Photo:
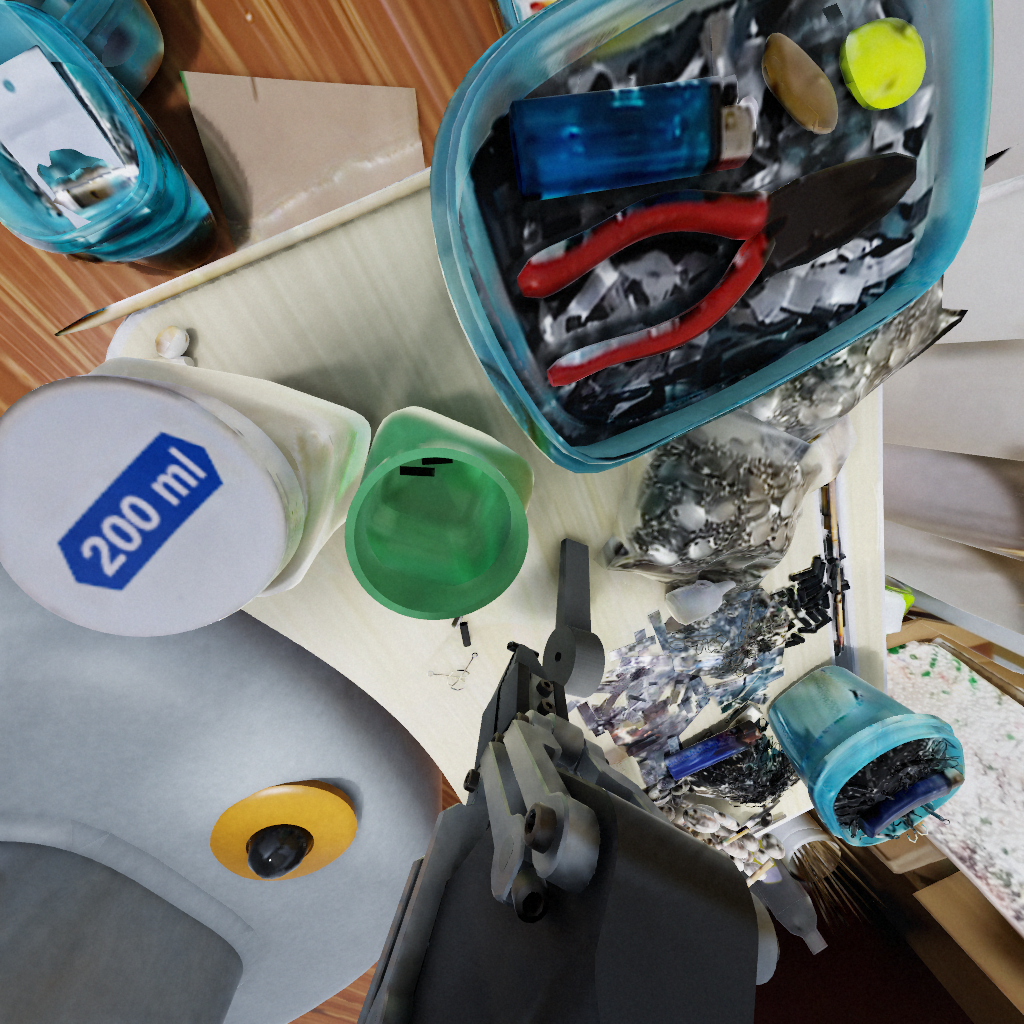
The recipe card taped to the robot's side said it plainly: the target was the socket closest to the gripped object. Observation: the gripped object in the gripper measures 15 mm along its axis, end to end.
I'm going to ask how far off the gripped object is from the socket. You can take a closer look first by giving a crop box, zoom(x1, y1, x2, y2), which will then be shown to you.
zoom(480, 580, 600, 700)
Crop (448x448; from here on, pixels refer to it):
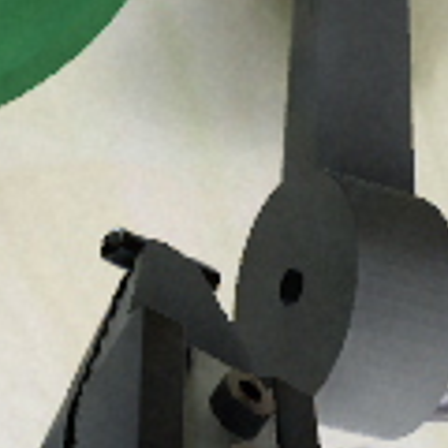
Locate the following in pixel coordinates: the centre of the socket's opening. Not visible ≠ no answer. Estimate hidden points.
(291, 287)
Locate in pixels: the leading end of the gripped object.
(208, 285)
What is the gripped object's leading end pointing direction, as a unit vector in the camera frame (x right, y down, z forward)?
[0.83, 0.46, 0.30]
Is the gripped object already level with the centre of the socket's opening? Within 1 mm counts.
No
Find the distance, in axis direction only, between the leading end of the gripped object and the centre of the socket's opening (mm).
16.4 mm
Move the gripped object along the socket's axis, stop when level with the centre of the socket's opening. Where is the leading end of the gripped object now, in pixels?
(318, 312)
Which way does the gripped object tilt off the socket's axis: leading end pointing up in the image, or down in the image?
Down
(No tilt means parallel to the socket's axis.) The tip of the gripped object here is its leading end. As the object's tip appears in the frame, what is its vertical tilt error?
Tip tilted down
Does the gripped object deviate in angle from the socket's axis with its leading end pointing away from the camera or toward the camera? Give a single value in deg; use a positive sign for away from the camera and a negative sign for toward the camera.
3.1
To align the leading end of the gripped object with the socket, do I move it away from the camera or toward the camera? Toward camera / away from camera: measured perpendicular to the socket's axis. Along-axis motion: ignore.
Away
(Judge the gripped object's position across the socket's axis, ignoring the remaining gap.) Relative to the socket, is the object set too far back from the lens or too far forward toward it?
Too far forward toward the lens, 7.9 mm.
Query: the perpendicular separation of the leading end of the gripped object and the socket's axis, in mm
8.2 mm
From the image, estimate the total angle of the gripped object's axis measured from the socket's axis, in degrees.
8.0°
